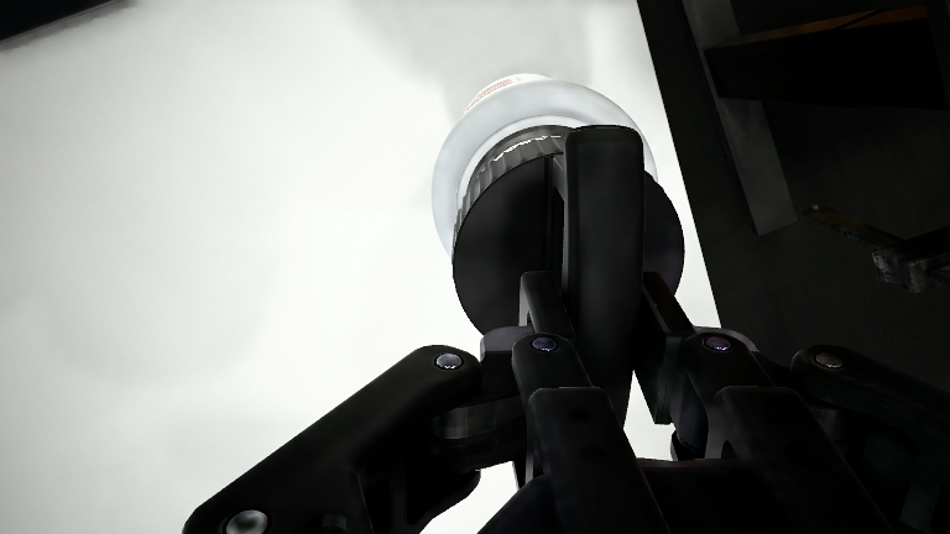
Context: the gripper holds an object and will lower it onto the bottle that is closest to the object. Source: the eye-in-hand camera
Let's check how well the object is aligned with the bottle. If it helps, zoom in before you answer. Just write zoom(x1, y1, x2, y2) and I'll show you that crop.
zoom(350, 50, 690, 390)
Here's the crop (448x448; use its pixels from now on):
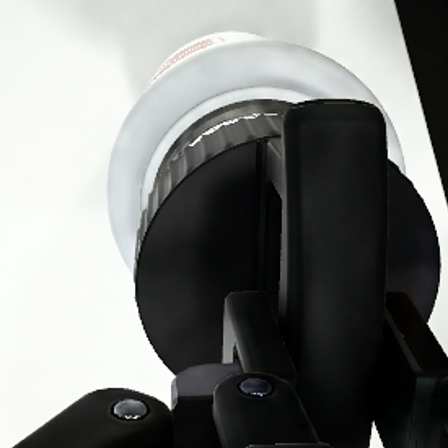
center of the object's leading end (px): (273, 248)
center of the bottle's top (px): (264, 221)
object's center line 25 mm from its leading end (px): (290, 289)
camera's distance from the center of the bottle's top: 23.3 cm
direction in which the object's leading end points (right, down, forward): [-0.03, -0.40, 0.92]
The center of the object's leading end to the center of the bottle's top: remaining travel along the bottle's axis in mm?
Unclear from nearly end-on: probably 3 to 27 mm. A side view would help.
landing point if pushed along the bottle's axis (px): (269, 234)
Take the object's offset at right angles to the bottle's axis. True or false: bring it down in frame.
False
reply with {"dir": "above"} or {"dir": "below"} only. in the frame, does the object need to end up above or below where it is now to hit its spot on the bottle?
{"dir": "above"}
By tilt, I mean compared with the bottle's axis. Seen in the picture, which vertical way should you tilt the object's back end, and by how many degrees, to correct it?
Up, 7°
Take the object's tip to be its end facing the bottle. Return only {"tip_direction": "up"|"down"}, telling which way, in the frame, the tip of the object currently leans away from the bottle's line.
{"tip_direction": "up"}
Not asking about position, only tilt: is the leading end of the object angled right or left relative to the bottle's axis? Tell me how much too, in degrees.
4 degrees left
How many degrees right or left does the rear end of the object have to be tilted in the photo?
4° left.
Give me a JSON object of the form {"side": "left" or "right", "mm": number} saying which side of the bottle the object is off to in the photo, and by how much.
{"side": "right", "mm": 1.4}
